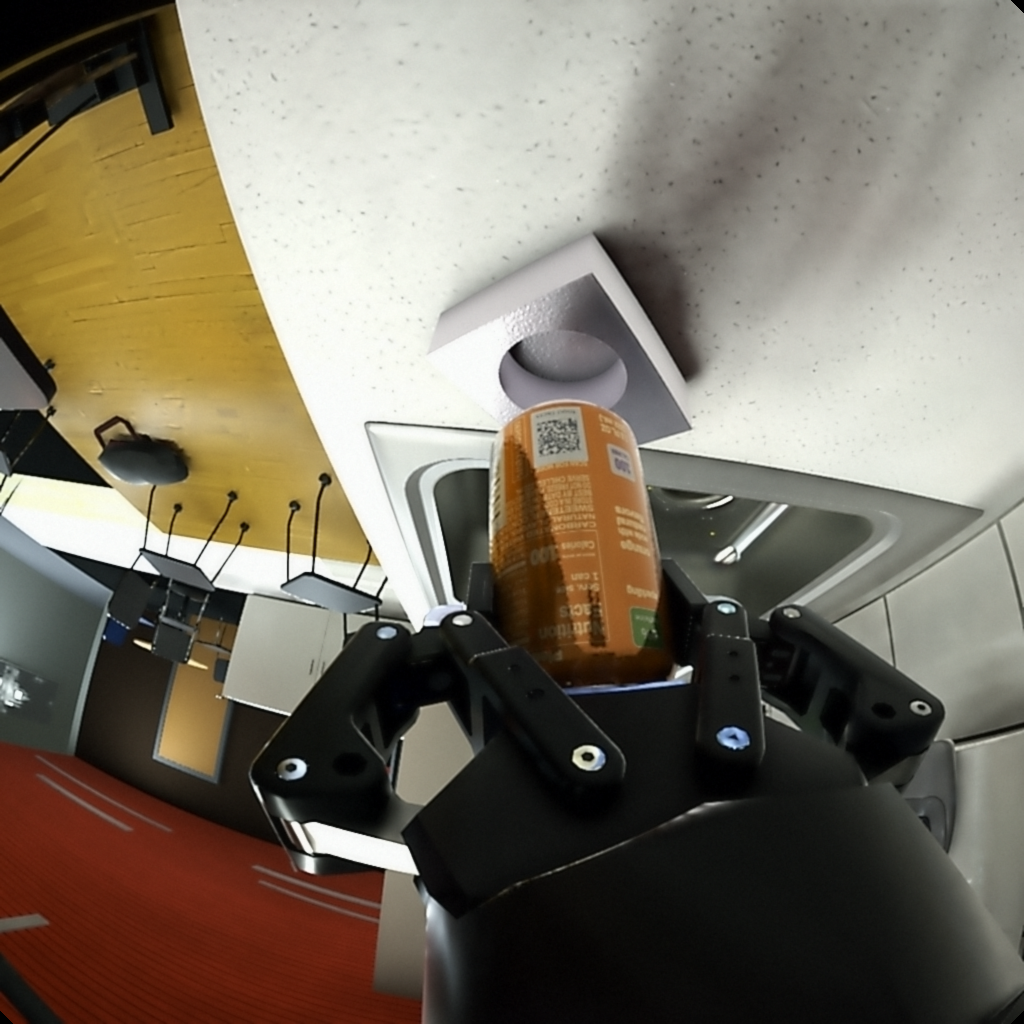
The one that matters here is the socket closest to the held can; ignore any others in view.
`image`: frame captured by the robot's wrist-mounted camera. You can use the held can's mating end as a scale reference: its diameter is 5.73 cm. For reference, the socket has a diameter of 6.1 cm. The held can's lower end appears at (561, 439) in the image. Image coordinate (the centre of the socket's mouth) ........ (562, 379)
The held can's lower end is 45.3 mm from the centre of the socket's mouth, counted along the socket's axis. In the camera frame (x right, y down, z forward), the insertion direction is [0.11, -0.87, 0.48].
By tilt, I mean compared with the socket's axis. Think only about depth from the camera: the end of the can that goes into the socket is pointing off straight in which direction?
Away from the camera
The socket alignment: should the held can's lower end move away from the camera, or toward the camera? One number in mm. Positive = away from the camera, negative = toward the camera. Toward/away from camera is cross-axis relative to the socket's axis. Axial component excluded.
12.2
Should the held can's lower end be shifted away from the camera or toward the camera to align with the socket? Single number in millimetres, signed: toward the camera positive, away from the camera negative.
-12.2
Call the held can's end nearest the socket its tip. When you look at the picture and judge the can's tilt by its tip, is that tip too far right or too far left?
The tip is too far left.
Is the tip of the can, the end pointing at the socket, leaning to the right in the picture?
No
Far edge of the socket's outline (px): (559, 420)
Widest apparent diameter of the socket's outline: 129 px
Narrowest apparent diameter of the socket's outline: 90 px
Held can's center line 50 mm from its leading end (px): (573, 551)
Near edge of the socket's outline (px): (564, 330)
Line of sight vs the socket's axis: 45 degrees
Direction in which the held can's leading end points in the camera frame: [-0.03, -0.85, 0.53]
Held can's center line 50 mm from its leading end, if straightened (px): (553, 554)
